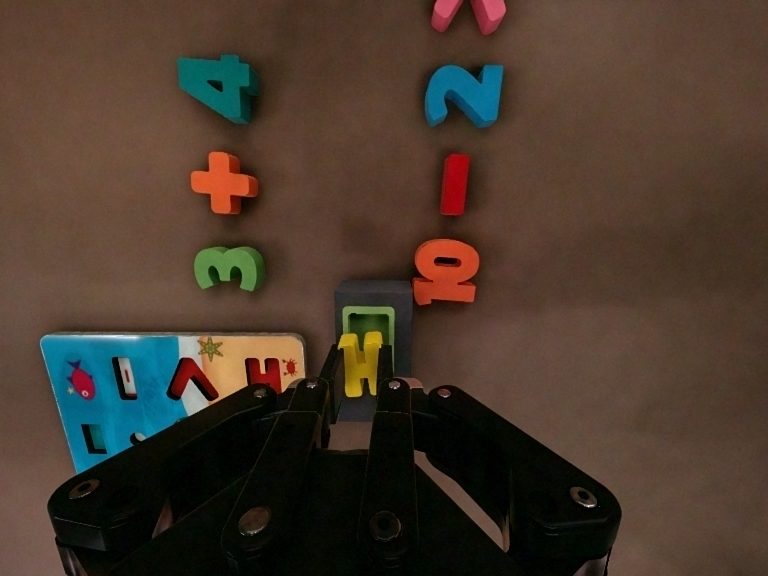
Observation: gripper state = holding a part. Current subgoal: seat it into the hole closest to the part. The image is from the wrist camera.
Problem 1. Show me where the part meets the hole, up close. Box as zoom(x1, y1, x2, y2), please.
zoom(310, 300, 430, 420)
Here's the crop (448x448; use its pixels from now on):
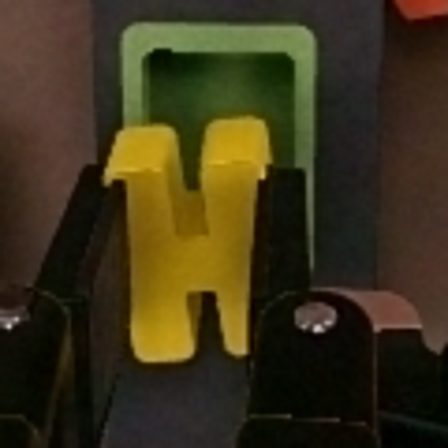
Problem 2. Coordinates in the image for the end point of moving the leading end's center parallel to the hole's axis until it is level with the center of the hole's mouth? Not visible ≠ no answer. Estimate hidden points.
(206, 204)
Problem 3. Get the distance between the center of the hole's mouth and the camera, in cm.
17.2 cm
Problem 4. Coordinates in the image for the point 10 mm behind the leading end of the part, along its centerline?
(198, 255)
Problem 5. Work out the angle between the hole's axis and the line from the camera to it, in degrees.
24°
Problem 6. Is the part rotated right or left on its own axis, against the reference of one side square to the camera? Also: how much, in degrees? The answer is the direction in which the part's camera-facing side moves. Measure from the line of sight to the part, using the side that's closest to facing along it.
left, 15°
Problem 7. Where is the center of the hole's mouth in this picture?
(219, 154)
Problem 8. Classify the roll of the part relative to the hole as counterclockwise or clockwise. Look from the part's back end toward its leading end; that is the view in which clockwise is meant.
counterclockwise
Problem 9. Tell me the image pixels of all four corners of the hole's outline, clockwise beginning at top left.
(140, 50), (296, 51), (294, 254), (145, 252)
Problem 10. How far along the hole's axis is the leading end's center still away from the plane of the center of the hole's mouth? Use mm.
3.6 mm
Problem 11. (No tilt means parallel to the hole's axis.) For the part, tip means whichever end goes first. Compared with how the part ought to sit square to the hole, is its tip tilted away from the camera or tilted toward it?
Toward it
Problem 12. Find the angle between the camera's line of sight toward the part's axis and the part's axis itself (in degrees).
34°
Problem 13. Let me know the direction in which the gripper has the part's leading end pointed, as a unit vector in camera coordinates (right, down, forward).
[0.02, -0.35, 0.94]
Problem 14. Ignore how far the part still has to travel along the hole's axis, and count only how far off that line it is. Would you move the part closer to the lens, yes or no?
Yes
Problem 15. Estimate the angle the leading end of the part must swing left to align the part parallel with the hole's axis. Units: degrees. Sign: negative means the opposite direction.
-1
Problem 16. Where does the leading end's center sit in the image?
(204, 215)
